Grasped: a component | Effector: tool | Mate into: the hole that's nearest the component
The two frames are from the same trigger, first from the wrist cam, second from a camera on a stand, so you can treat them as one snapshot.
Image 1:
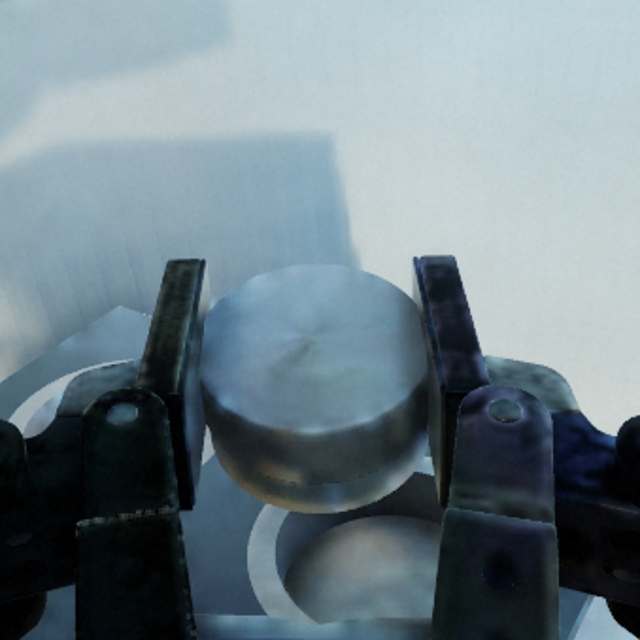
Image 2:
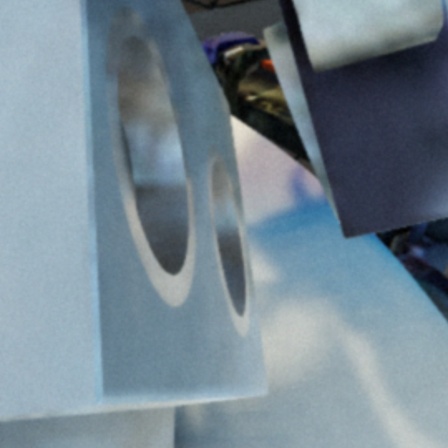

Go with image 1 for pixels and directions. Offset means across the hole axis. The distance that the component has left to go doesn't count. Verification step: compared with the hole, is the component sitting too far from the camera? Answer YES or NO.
YES
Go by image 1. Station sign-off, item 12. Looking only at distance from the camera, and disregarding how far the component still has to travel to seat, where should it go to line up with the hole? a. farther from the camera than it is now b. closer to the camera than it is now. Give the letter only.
b
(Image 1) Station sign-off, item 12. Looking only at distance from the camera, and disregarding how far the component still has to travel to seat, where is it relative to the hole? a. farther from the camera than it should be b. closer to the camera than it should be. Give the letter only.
a
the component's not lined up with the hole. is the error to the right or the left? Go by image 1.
to the left
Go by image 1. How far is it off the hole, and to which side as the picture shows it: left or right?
10.6 mm to the left
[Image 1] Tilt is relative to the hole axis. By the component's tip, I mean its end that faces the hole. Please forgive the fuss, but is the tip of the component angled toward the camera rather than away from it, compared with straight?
No
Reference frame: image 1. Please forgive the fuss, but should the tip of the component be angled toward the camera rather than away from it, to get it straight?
Yes
